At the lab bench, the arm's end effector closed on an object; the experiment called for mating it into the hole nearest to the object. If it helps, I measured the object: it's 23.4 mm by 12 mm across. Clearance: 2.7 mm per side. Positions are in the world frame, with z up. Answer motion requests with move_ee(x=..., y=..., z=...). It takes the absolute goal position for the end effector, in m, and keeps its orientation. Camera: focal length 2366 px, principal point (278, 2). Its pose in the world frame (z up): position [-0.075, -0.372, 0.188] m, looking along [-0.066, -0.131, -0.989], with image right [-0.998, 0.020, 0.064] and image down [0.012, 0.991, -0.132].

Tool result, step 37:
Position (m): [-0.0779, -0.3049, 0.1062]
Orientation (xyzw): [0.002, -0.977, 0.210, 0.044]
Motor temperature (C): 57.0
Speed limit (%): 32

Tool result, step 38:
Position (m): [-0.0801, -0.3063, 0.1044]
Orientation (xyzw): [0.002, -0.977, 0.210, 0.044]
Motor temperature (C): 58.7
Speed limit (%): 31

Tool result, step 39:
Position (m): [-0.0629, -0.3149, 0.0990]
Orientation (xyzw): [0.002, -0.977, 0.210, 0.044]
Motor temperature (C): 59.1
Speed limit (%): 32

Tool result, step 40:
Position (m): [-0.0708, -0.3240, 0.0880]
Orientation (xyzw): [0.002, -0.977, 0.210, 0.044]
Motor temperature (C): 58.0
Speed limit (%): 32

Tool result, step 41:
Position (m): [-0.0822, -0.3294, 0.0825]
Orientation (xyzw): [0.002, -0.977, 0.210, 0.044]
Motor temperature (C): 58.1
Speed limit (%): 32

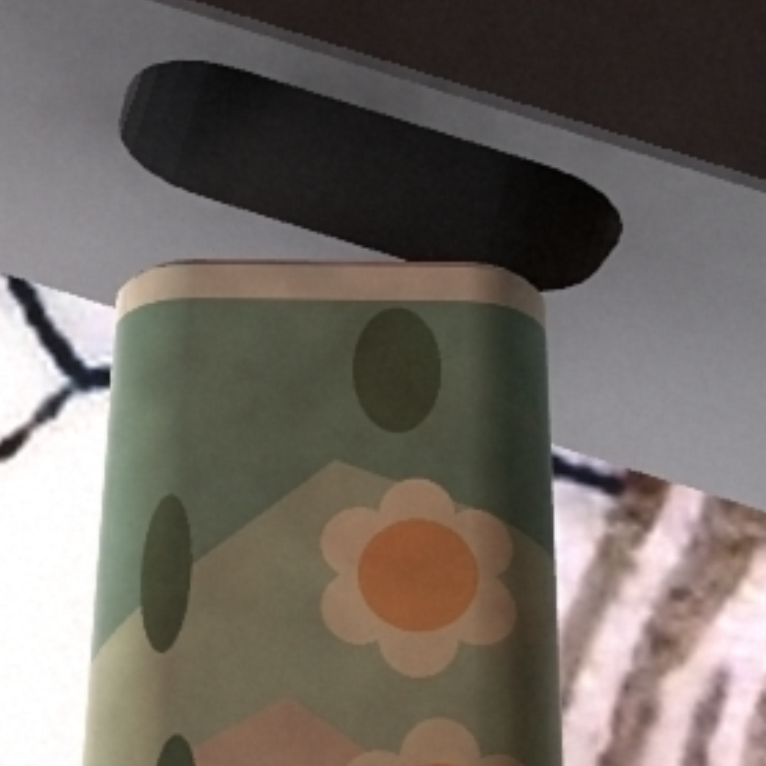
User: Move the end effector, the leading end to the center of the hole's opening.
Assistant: move_ee(x=-0.0845, y=-0.3363, z=0.0799)
